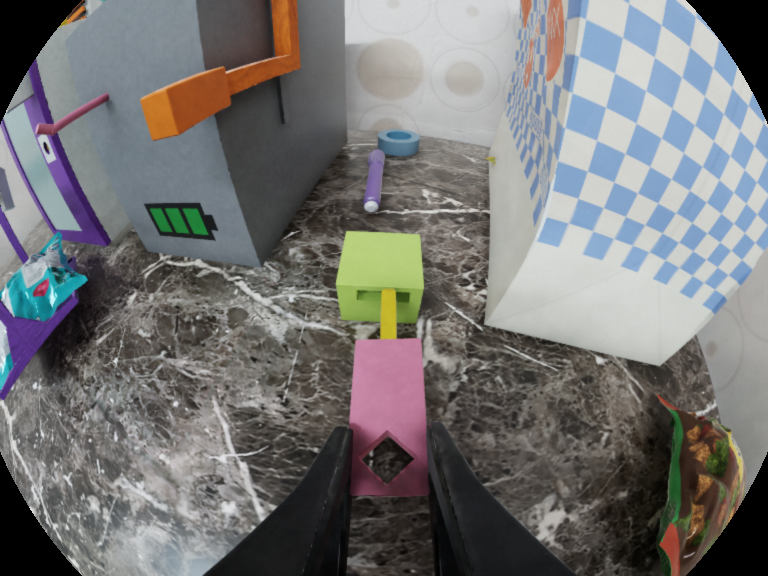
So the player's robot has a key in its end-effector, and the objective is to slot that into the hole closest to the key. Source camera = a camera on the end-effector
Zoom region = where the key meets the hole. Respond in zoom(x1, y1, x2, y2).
zoom(260, 210, 560, 510)
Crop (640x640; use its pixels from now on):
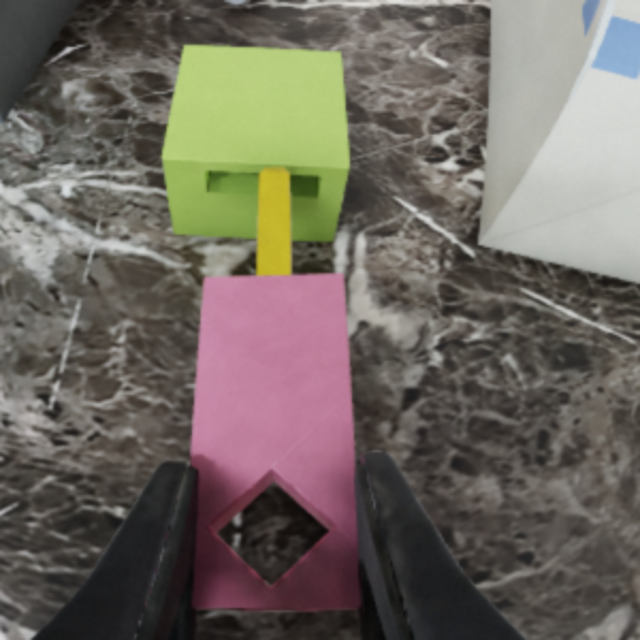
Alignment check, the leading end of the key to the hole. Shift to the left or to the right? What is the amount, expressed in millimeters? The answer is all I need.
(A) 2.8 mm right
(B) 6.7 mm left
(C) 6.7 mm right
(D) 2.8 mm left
D
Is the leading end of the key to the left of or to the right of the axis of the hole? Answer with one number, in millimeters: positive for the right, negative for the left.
+2.8
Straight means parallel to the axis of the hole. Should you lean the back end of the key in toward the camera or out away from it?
away
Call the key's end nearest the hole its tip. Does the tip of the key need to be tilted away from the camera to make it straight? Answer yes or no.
no
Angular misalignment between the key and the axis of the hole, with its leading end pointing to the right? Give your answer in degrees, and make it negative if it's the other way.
-1
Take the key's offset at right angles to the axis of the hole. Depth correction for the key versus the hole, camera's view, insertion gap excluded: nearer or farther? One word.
farther
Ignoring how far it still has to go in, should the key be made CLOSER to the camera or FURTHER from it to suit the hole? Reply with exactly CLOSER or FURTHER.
FURTHER
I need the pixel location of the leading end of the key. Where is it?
(274, 173)
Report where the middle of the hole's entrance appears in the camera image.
(262, 184)
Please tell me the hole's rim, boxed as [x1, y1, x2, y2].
[205, 170, 321, 197]
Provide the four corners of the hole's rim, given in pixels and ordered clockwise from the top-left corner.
(205, 170), (321, 176), (318, 197), (206, 192)
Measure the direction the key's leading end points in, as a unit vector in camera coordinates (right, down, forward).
[0.01, -0.73, 0.69]
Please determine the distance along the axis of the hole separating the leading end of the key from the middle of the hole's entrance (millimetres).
3.5
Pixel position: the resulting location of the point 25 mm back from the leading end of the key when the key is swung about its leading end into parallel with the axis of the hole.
(271, 264)
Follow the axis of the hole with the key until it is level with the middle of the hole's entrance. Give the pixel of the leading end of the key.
(275, 162)
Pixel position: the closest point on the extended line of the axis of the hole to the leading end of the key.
(262, 195)
